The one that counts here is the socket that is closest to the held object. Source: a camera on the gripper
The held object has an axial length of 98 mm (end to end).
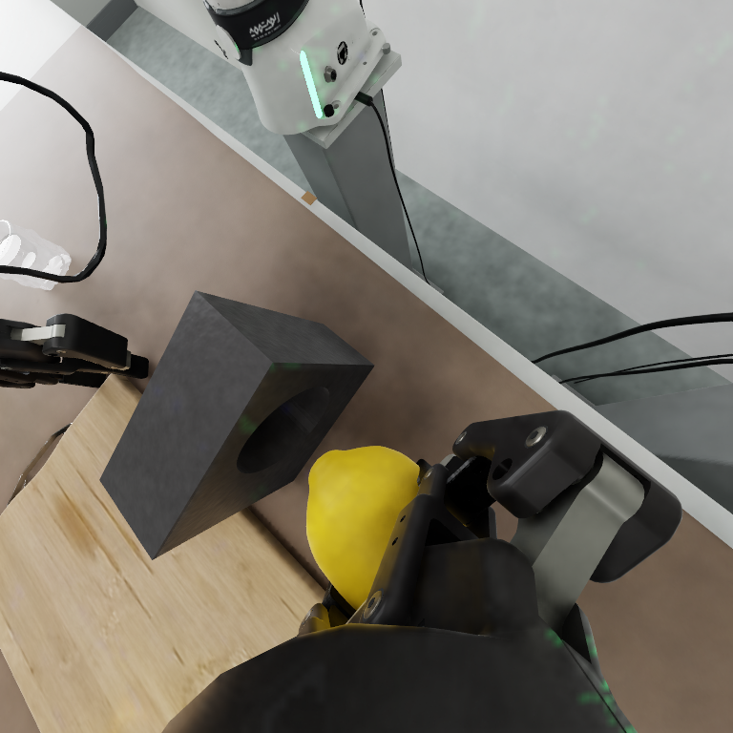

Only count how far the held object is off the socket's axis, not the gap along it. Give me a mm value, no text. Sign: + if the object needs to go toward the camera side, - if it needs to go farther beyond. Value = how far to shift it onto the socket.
-24.3
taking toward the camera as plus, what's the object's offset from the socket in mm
+24.3 mm
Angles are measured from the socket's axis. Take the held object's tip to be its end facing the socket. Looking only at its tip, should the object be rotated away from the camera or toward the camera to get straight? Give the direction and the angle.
Away from the camera, 10.1°
